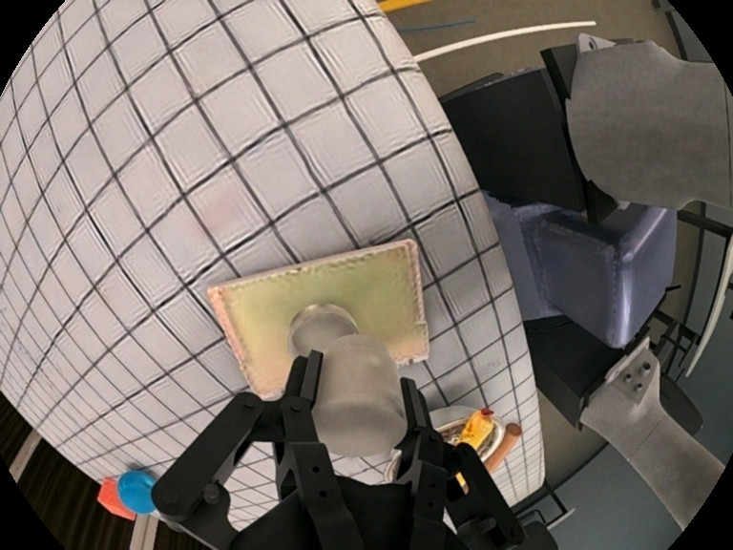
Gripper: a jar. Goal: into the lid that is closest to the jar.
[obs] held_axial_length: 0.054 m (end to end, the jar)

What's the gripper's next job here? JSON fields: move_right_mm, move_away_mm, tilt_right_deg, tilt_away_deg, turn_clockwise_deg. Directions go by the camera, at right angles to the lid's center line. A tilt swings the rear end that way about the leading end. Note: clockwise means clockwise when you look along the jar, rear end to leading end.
{"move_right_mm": -17.5, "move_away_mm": -7.0, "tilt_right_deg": 10, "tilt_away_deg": 0, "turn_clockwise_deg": 0}

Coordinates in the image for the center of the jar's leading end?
[356, 362]

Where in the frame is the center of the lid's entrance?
[324, 344]

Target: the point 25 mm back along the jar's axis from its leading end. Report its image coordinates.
[356, 391]

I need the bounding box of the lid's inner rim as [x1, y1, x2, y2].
[290, 315, 356, 370]

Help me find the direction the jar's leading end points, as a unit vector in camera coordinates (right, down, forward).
[-0.03, -0.38, 0.93]

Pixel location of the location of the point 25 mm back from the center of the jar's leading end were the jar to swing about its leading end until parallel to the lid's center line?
[364, 390]

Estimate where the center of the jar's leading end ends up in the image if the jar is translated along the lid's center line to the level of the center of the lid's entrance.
[352, 348]
